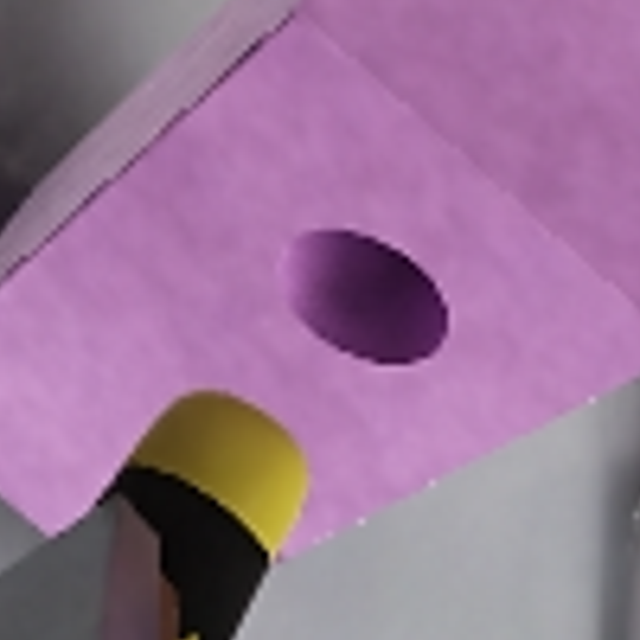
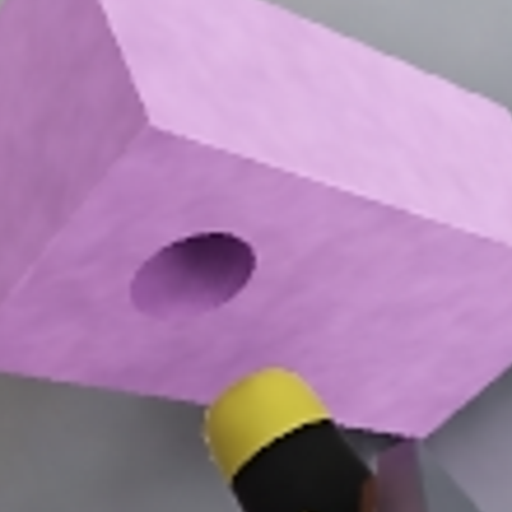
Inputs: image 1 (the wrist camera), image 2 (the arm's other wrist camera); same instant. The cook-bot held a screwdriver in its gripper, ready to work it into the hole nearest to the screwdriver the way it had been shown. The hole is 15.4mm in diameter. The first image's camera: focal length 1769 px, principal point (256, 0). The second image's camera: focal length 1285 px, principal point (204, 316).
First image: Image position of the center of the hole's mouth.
(361, 298)

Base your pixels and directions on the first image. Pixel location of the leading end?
(255, 419)

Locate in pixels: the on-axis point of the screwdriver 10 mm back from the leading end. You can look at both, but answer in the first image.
(189, 526)

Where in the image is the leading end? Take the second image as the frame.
(240, 389)

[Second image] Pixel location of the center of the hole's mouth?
(193, 278)

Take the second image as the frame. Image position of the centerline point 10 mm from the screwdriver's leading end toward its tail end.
(286, 461)

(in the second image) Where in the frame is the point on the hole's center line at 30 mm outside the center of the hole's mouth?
(281, 495)

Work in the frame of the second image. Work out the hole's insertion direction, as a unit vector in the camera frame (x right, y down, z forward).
[-0.31, -0.77, 0.56]

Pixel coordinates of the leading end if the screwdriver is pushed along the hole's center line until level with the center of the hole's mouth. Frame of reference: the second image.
(201, 293)

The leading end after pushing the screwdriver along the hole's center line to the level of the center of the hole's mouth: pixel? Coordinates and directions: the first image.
(323, 295)

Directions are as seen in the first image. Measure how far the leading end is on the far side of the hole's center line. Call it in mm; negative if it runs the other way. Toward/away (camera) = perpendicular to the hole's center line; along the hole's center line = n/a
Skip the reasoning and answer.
2.2

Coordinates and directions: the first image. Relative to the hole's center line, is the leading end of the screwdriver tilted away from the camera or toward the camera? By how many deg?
toward, 14°

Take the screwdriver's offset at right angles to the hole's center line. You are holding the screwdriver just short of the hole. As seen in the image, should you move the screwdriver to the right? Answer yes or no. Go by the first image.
Yes

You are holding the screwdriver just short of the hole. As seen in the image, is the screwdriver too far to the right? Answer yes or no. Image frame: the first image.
No
